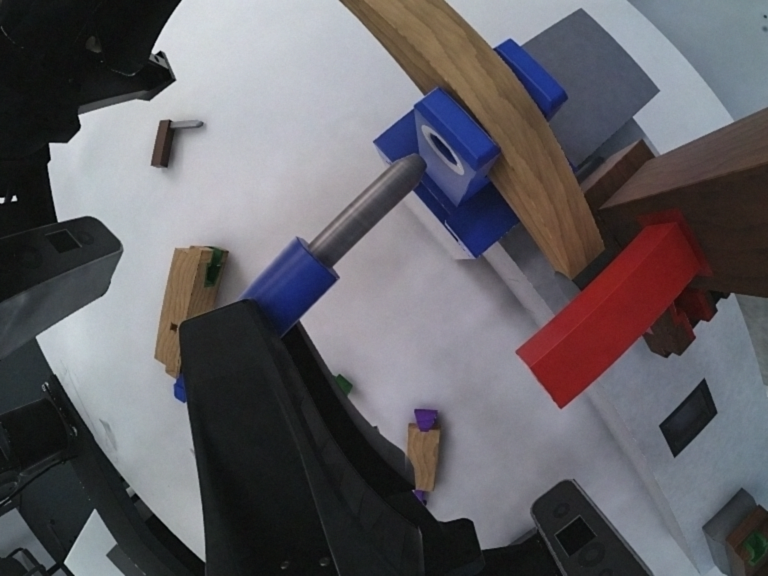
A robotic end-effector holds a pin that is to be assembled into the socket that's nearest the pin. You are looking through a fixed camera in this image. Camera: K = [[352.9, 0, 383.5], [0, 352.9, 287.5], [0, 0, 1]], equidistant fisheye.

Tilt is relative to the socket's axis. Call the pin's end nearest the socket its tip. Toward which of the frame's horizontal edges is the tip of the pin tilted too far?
Toward the top edge
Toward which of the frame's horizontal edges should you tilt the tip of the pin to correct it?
Toward the bottom edge
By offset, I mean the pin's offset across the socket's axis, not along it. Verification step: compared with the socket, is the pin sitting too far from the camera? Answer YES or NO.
YES
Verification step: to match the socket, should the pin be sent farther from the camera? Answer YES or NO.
NO
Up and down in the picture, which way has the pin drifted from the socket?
Up
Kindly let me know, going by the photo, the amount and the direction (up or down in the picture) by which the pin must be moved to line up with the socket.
Down, 1 mm
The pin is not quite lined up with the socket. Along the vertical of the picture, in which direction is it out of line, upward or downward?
Upward
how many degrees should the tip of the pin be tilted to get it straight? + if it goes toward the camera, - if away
+7°
